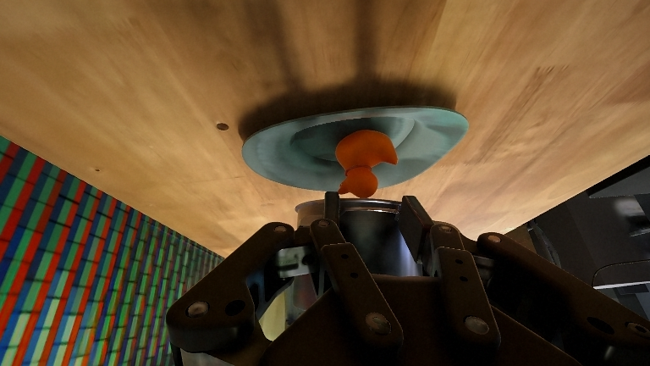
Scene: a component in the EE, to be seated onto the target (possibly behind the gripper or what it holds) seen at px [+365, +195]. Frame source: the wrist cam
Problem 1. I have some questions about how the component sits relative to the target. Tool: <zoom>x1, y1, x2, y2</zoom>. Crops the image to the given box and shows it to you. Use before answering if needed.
<zoom>260, 150, 440, 330</zoom>
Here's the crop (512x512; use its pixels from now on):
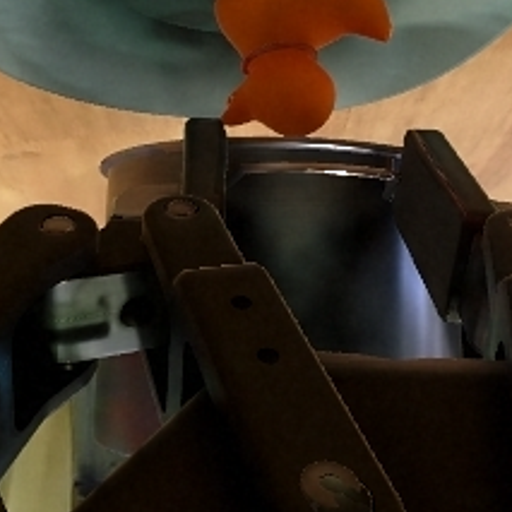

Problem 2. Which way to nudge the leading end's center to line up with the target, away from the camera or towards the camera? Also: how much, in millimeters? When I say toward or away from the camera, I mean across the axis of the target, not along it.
towards, 1.4 mm

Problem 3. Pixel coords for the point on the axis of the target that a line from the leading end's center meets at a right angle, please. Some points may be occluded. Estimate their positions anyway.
(304, 167)

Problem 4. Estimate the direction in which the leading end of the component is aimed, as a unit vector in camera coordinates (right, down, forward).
[0.04, -0.96, 0.27]

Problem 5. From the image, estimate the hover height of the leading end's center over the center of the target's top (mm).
10.8 mm

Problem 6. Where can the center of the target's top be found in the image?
(298, 130)

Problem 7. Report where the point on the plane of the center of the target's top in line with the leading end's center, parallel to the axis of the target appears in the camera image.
(272, 136)

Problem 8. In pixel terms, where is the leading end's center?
(277, 173)

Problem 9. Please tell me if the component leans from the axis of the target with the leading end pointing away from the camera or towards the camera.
towards

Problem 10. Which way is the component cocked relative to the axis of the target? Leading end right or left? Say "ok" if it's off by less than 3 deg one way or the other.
right

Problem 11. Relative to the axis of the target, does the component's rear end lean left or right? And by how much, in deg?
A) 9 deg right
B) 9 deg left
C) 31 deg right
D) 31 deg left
B
